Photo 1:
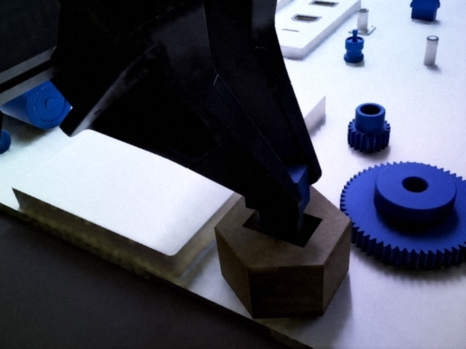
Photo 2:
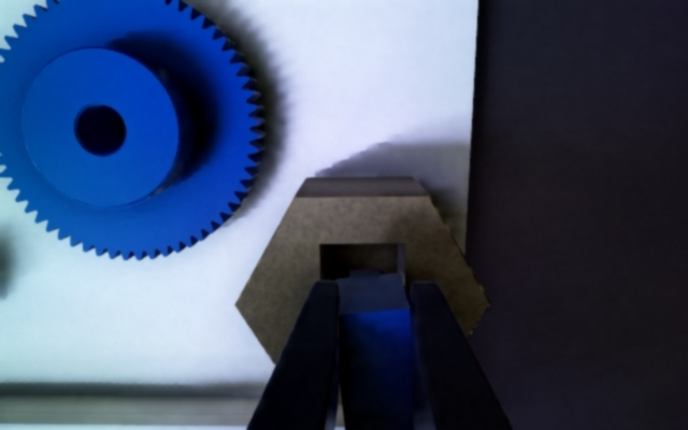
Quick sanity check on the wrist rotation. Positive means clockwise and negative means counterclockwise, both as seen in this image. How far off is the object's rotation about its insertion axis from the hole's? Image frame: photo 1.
-6°
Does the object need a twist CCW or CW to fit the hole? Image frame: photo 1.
It needs a 6° twist CW.
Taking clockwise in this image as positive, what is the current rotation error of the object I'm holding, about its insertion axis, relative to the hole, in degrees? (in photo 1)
-6°
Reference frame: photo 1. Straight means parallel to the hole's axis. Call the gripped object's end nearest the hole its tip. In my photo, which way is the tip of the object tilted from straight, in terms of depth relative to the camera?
Toward the camera
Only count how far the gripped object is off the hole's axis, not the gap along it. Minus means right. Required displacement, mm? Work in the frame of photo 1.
-1 mm
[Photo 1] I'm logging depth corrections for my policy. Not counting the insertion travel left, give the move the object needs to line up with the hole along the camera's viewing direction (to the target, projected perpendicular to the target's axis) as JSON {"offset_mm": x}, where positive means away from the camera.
{"offset_mm": 2}
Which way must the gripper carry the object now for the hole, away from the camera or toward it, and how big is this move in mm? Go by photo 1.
Away from the camera, 2 mm.
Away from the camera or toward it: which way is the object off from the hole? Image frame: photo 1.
toward
